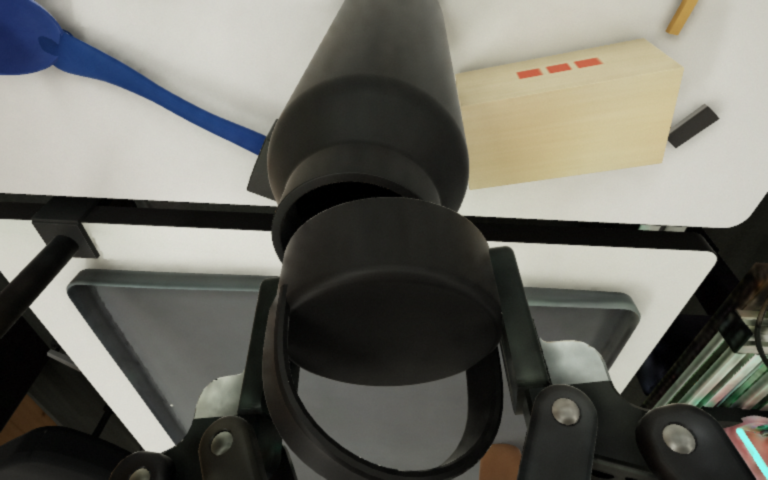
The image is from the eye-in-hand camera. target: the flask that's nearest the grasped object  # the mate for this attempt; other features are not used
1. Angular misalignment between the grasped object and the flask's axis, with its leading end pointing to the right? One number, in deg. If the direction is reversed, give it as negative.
-4
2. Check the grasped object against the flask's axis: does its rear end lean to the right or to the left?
Right
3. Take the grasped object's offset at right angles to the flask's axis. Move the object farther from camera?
No
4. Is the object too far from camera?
Yes
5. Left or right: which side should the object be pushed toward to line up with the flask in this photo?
left
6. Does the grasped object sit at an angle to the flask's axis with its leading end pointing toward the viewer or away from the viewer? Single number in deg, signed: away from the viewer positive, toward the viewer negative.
-8
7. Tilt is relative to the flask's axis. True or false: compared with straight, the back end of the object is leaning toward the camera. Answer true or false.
false
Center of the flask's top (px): (356, 246)
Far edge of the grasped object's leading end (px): (378, 321)
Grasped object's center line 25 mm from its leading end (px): (389, 348)
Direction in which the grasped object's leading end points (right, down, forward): [-0.01, -0.76, 0.66]
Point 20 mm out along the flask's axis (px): (349, 295)
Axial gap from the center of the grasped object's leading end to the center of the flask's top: 6.9 mm
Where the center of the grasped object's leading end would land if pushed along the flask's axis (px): (388, 254)
